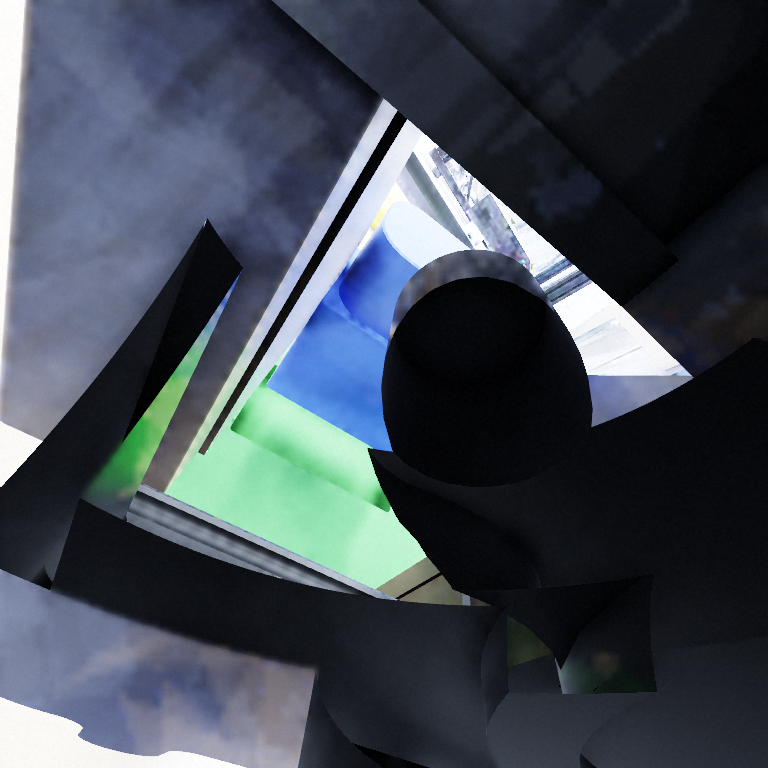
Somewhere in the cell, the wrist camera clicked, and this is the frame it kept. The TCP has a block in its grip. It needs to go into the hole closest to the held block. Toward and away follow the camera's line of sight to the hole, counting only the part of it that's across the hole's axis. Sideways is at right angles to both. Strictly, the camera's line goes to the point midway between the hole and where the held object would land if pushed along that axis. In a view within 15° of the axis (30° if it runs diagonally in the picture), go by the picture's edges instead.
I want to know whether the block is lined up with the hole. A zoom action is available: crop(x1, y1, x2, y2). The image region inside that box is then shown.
crop(120, 220, 520, 620)
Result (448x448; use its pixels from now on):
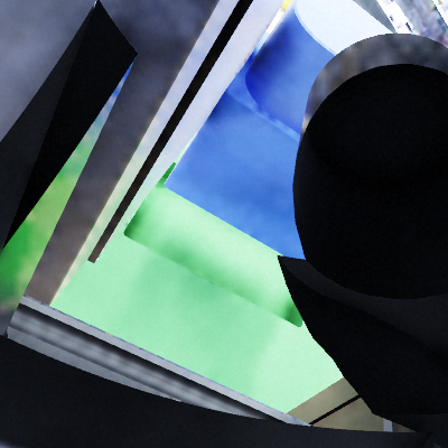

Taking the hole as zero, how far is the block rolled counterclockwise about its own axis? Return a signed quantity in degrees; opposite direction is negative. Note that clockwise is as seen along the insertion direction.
0

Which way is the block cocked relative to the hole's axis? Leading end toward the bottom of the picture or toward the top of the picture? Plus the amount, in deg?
1° down

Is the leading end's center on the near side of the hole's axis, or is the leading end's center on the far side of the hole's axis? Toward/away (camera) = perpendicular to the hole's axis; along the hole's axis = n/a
far side

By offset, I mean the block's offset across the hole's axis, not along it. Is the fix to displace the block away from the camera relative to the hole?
No

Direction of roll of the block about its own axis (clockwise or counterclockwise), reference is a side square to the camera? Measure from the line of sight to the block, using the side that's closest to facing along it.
counterclockwise

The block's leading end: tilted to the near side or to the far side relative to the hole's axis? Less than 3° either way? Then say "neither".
neither
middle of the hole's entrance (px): (234, 242)
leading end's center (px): (275, 204)
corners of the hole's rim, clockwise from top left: (169, 159), (318, 248), (301, 328), (121, 234)
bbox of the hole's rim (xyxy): [121, 159, 318, 328]
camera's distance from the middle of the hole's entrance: 15.1 cm
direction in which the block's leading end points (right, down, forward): [-0.55, 0.53, 0.65]
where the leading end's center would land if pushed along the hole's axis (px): (237, 239)
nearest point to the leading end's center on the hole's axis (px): (271, 207)
